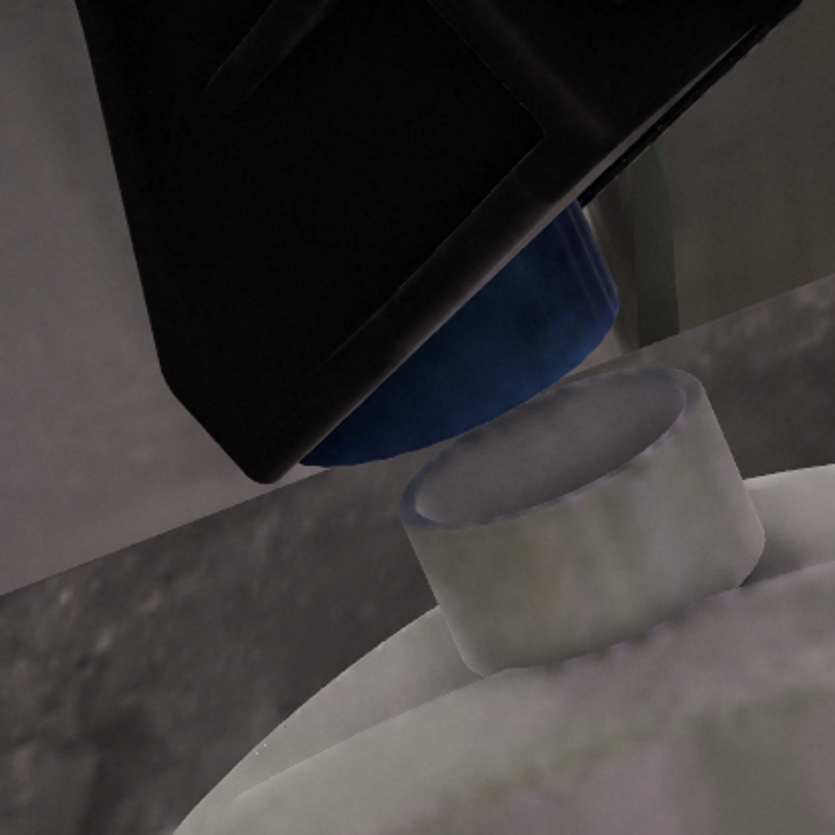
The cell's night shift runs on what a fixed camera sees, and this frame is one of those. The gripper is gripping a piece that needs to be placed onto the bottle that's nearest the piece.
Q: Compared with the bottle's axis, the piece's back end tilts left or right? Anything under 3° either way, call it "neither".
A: neither

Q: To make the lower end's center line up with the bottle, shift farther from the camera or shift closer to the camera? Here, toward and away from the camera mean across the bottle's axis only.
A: Closer
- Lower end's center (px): (449, 376)
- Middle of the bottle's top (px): (549, 446)
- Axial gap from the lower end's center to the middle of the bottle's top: 7.5 mm
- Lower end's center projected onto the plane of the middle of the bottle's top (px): (484, 457)
